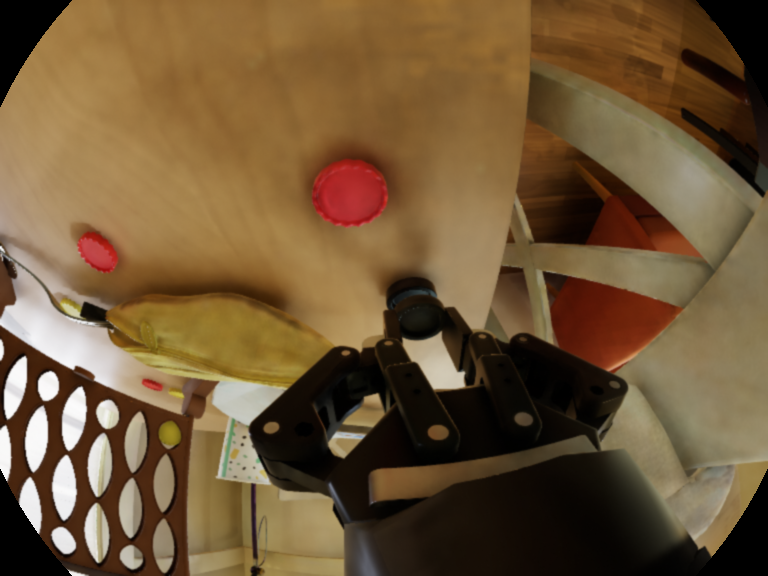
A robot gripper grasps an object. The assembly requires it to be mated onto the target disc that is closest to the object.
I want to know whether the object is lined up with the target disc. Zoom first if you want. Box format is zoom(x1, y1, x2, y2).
zoom(370, 250, 480, 360)
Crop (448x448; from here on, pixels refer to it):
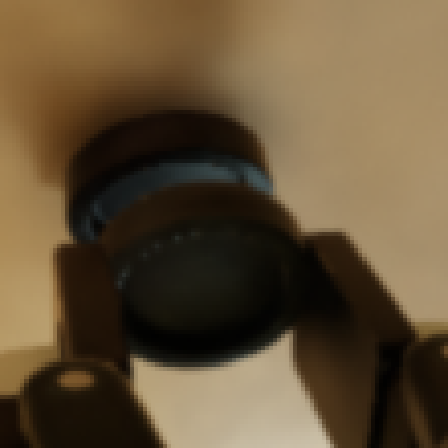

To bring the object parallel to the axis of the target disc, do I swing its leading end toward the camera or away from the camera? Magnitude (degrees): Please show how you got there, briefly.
If it were straight, the object would be seen about 58° from end-on
It's seen about 45° from end-on
Its tail end leans 58 - 45 = 13° toward the camera, so its leading end points away from the camera
=> Toward, 13°

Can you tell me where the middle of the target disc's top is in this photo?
(171, 214)

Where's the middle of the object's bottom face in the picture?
(198, 261)

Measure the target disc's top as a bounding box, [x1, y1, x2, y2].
[67, 148, 274, 271]

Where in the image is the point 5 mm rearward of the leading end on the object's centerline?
(202, 285)

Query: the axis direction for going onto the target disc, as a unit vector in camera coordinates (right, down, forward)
[-0.09, -0.78, 0.62]

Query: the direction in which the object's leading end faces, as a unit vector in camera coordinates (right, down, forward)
[-0.03, -0.63, 0.77]

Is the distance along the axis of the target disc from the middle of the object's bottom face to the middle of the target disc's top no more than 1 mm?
No

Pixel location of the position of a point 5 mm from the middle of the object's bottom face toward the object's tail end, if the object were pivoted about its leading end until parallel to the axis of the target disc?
(203, 290)

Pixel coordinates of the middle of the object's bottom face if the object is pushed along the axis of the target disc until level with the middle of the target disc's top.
(189, 211)

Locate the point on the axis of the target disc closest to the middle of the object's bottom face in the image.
(180, 263)

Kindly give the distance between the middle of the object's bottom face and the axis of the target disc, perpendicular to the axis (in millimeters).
2.6 mm
